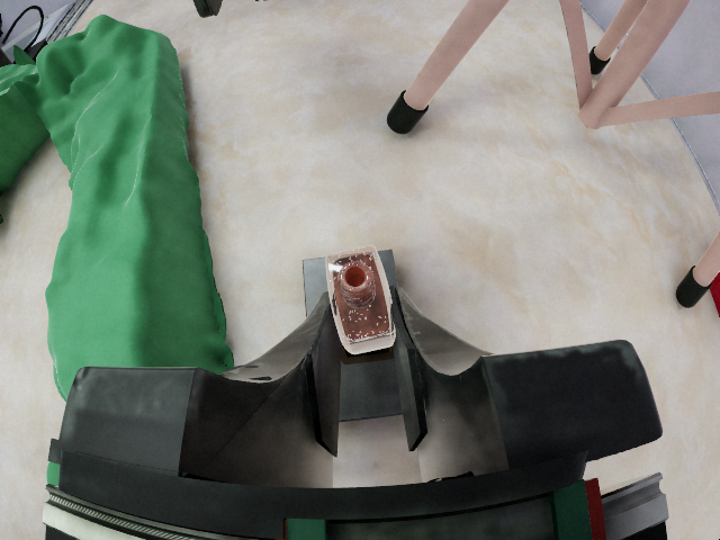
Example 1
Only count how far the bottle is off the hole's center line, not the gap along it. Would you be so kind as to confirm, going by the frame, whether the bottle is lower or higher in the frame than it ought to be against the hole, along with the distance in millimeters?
Lower, 1.9 mm

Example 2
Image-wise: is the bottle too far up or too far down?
Too far down

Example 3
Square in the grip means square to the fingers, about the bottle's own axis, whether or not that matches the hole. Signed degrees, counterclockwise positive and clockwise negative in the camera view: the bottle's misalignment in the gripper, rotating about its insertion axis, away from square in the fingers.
8°

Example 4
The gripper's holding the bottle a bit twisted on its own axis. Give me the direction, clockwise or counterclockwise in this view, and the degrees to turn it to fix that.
Clockwise, 8°

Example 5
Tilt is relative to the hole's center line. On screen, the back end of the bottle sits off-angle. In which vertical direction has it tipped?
Up

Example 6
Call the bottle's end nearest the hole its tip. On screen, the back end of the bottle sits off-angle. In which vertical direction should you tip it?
Down

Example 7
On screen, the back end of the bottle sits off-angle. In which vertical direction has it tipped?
Up

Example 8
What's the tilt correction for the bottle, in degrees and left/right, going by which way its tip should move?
3° left

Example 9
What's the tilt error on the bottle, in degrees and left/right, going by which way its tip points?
3° right

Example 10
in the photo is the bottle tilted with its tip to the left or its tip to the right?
right

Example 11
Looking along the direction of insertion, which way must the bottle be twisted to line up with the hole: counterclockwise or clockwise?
clockwise

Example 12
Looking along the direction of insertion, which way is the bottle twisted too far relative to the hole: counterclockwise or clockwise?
counterclockwise

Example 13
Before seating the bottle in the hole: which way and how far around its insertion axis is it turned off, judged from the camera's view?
counterclockwise 5°
